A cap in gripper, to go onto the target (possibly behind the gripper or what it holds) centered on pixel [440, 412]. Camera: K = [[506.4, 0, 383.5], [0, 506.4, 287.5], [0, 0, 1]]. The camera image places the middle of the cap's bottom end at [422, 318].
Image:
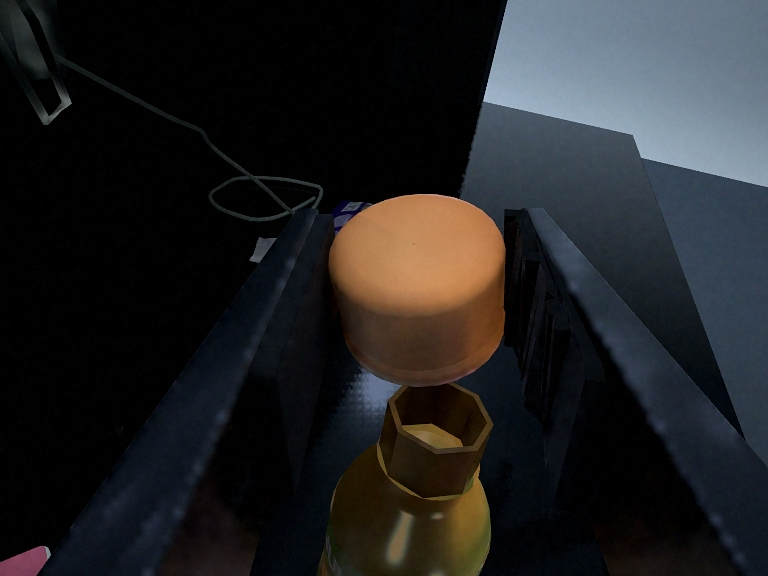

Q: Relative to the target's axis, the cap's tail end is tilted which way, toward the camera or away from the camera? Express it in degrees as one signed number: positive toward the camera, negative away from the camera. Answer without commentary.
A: 18.8

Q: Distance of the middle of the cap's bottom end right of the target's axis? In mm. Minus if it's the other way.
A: -8.8

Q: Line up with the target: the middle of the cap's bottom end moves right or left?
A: Right

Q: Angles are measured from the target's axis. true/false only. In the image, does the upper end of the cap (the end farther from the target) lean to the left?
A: true

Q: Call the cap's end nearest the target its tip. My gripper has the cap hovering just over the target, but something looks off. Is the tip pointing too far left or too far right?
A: Too far right.

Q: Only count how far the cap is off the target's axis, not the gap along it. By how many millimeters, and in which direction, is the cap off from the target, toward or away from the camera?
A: 10.1 mm toward the camera
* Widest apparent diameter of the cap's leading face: 161 px
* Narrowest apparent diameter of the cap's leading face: 123 px
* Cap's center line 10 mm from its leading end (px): [418, 282]
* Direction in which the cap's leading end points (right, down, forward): [0.13, 0.69, 0.72]
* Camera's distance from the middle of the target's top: 12.6 cm
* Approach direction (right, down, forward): [-0.15, 0.85, 0.51]
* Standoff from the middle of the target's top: 31.4 mm
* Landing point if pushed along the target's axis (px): [396, 431]
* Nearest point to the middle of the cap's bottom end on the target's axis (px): [472, 303]
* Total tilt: 22.0°
